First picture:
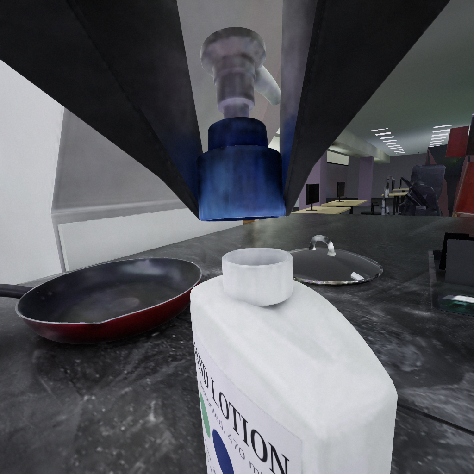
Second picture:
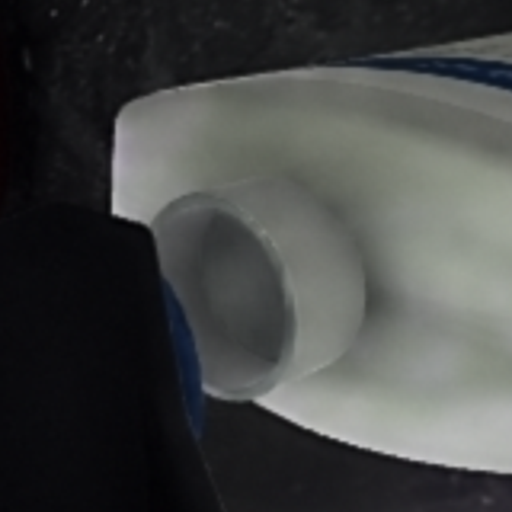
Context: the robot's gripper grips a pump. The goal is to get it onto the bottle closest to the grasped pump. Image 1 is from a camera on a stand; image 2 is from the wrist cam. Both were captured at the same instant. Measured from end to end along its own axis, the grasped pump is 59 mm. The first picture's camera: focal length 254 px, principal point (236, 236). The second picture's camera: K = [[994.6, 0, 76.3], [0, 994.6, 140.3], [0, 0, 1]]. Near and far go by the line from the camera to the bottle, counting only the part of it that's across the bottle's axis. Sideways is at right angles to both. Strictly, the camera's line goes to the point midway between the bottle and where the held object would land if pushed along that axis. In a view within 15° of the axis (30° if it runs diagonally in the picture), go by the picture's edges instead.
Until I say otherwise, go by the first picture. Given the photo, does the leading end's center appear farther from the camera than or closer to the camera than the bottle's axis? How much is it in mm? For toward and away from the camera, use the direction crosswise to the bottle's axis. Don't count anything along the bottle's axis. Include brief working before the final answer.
The first picture: leading end at (242, 219), bottle at (256, 255)
The second picture: leading end at (125, 370), bottle at (210, 297)
Let g be the gap along the axis, d the offset away from the first picture's camera, and s the offset to the right in the first picture
s ≈ -4.6 mm
In the first picture it looks 13.2 mm out along the axis: 0.96 g + 0.27 d + 0.01 s = 13.2
In the second picture it looks 4.6 mm across the axis (down is positive): -0.87 d - 0.49 s = 4.6
Solving: g = 14.6 mm, d = -2.7 mm
Answer: Closer, 2.7 mm
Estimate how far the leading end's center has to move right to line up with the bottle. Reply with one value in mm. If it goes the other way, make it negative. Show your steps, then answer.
Leading end at (242, 219), bottle at (256, 255)
Gap along the axis ≈ 14.5 mm
Pushed straight on, it lands at (244, 258)
Its miss has a component of 12.4 px left
Scale that way ≈ 2.69 px/mm
Offset = 12.4 / 2.69 = 4.6 mm
Answer: +4.6
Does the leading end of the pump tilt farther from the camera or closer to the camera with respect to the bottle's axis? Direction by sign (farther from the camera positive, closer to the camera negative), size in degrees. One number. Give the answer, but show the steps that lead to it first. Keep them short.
Leading end at (242, 219)
50 mm back along its center line: (234, 76)
If it were straight, that would be at (235, 62)
The difference has a component of 11.4 px farther from the camera
At about 1.34 px/mm, that's 11.4 / 1.34 = 8.5 mm
Its tail end leans asin(8.5 / 50) = 10° that way, so its leading end points closer to the camera
Answer: -10
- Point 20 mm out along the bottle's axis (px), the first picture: (254, 202)
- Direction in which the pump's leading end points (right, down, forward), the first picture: [0.05, 1.00, 0.03]
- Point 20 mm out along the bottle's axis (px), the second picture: (90, 341)
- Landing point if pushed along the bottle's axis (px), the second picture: (209, 337)
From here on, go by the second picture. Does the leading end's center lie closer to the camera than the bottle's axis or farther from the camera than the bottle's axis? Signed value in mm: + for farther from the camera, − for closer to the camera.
+2.8
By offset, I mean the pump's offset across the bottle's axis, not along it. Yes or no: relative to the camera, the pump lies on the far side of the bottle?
Yes
